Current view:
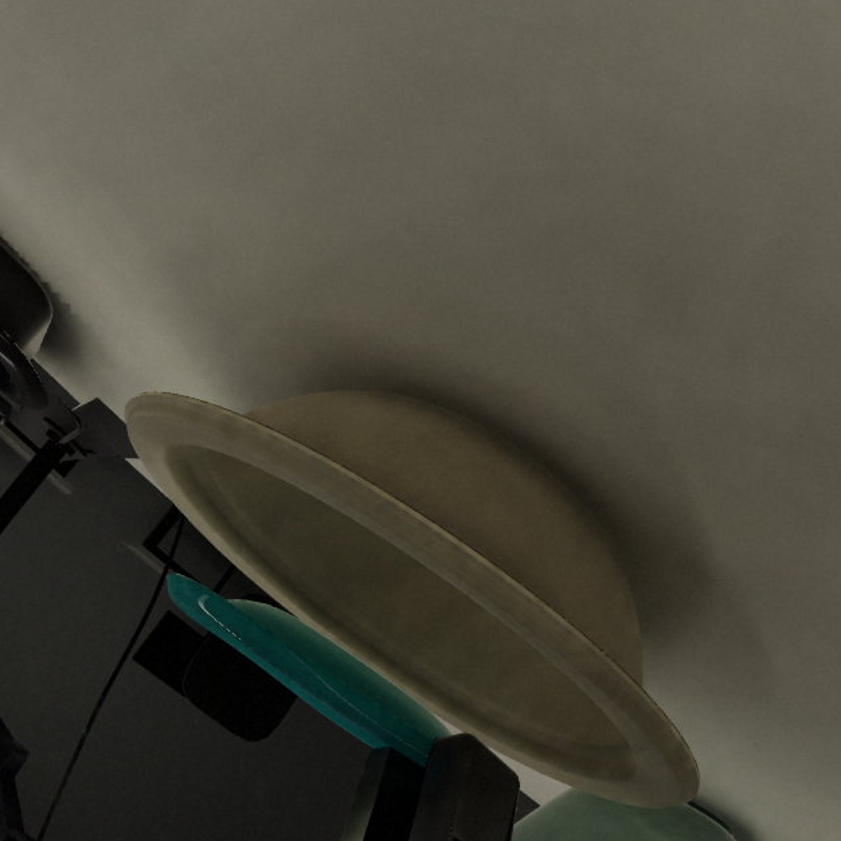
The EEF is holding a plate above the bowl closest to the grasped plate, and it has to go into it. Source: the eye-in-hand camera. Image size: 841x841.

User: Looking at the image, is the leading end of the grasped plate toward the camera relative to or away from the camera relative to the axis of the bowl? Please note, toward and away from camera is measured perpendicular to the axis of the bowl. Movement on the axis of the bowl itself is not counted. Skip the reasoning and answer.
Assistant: Away
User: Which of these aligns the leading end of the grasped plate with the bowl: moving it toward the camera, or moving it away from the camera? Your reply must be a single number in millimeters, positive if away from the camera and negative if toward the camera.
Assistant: -7.9
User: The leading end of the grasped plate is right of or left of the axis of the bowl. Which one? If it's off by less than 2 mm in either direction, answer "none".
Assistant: none
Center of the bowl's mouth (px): [377, 634]
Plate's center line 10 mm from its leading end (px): [334, 703]
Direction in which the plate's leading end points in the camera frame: [0.58, -0.77, 0.27]
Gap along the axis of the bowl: 9.3 mm
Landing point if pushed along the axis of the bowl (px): [378, 641]
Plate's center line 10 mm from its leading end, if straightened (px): [334, 703]
